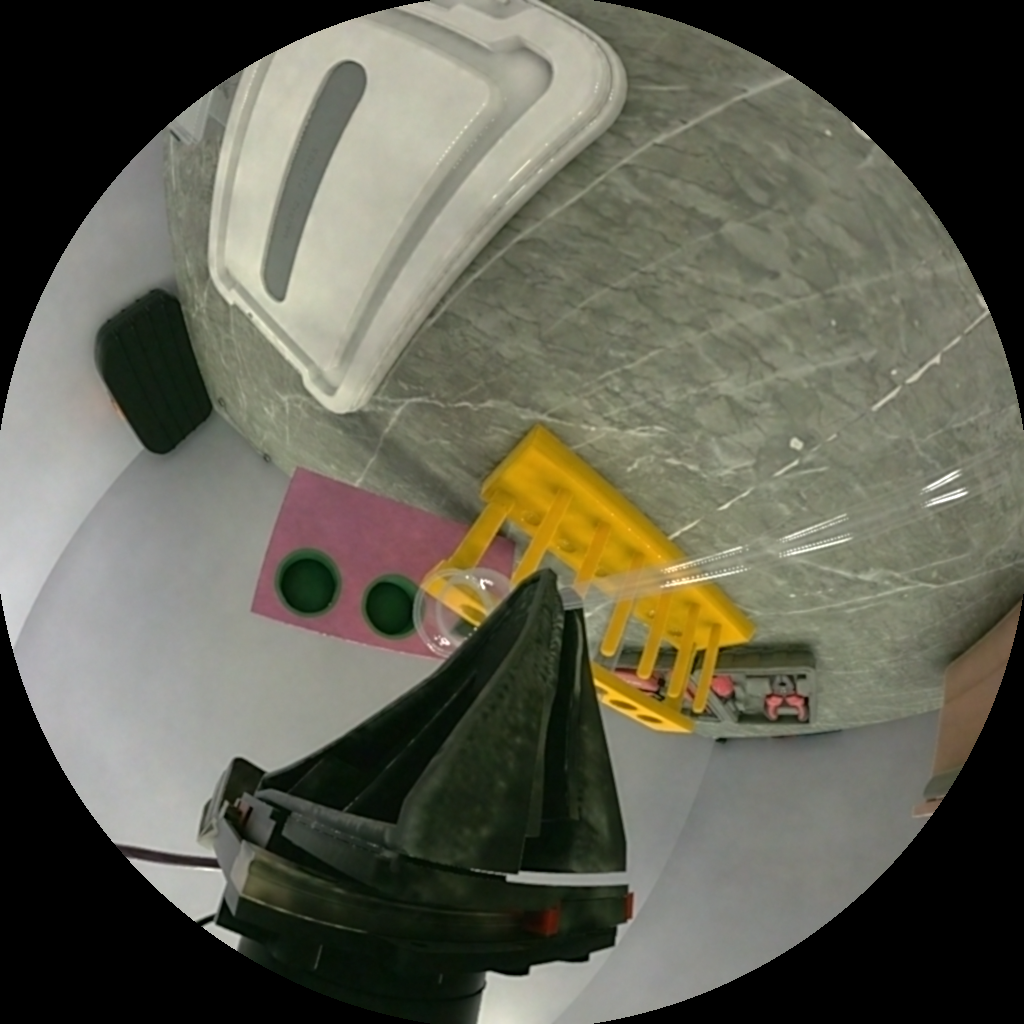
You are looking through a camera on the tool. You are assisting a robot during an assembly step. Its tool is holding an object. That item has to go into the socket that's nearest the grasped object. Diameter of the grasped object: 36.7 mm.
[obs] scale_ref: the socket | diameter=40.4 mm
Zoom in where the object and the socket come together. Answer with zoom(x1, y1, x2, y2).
zoom(310, 260, 930, 880)
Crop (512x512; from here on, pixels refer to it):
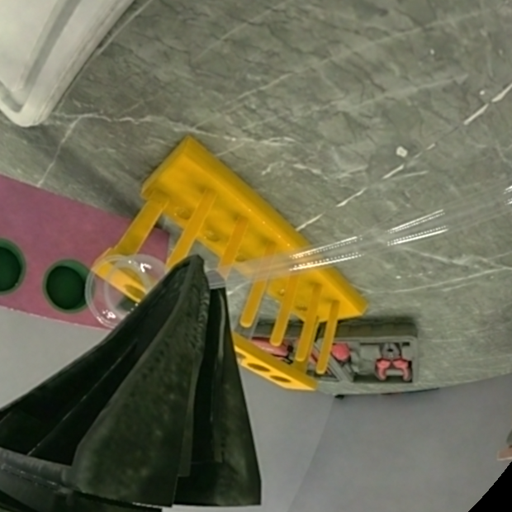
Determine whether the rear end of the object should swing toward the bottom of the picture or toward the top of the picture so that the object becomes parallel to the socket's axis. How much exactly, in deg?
Down, 1 degree
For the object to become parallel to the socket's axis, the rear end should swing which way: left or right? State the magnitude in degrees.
Left, 7 degrees
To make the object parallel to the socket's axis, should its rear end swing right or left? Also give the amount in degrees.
Left, 7 degrees
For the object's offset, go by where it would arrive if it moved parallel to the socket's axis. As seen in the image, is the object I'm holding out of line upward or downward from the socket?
downward
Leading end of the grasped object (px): [119, 292]
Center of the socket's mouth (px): [69, 286]
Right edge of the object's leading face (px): [149, 294]
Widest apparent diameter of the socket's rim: 48 px
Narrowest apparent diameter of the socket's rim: 46 px
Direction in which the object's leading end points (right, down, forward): [-0.63, 0.29, 0.72]
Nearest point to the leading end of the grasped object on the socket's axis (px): [120, 274]
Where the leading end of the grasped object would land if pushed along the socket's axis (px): [68, 297]
